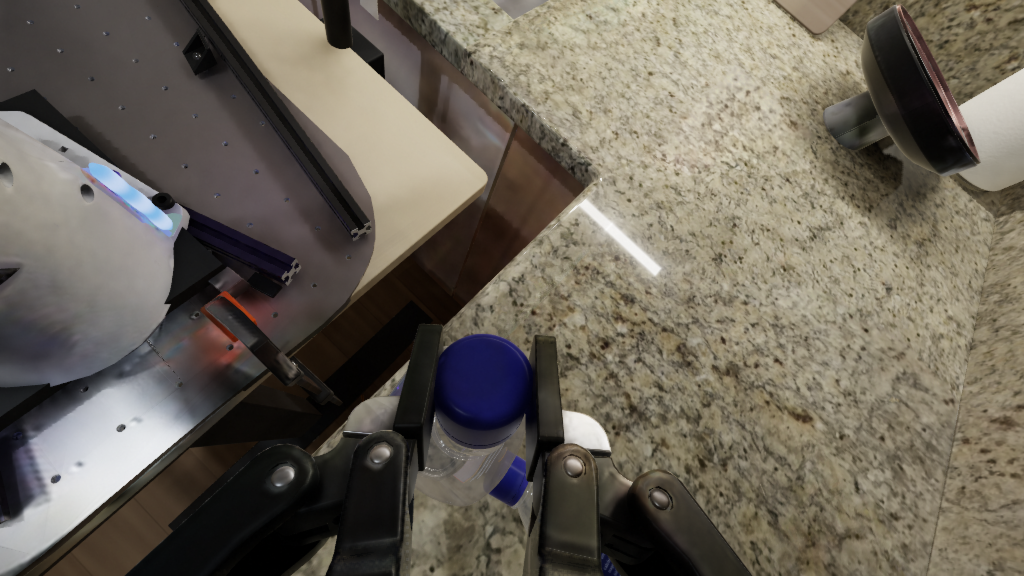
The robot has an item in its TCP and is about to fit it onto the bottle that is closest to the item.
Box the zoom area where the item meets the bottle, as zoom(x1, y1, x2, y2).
zoom(380, 330, 550, 500)
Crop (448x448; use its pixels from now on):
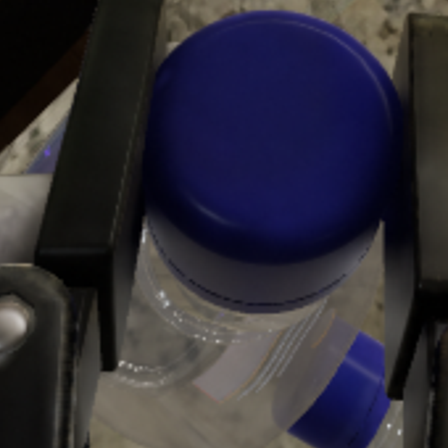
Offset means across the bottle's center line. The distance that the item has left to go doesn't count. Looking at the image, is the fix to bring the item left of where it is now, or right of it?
The fix is to bring it right.
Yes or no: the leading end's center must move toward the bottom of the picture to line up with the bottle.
yes
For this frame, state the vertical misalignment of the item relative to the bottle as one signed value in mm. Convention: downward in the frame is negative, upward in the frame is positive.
+4 mm
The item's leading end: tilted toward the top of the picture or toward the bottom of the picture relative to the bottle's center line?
down
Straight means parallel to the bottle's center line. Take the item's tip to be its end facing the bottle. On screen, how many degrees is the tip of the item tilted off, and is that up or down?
17°, down
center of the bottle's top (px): [259, 229]
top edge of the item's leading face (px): [265, 85]
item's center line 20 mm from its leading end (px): [274, 124]
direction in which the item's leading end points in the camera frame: [-0.12, 0.61, 0.78]
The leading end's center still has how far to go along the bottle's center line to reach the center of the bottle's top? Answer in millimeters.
Can't tell exactly from nearly end-on: probably 0 to 11 mm. A side view would help.
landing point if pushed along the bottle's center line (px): [253, 196]
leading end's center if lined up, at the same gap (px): [271, 227]
